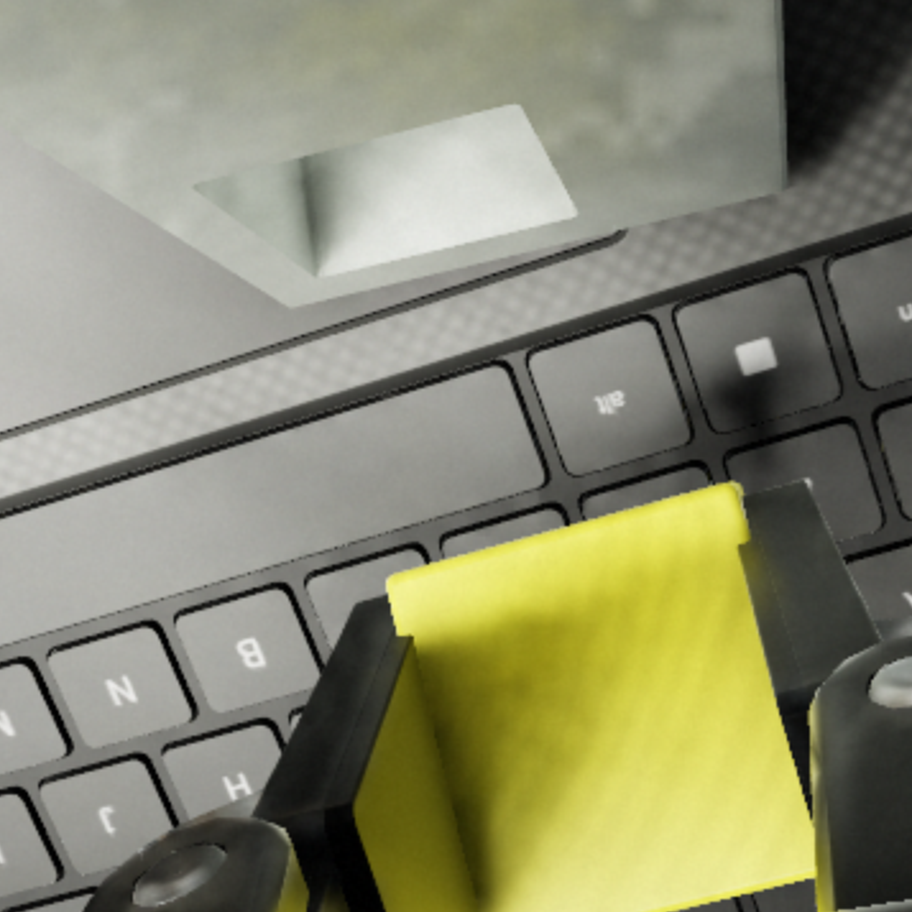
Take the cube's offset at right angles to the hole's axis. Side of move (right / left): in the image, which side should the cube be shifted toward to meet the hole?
Left

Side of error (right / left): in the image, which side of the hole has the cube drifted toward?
Right

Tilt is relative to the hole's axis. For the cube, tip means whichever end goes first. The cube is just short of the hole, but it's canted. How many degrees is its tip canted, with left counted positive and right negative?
+5°

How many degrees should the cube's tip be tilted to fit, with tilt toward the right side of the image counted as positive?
5°

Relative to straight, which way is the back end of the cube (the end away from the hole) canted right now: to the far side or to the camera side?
Far side

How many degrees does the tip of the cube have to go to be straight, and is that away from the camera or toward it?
6°, away from the camera
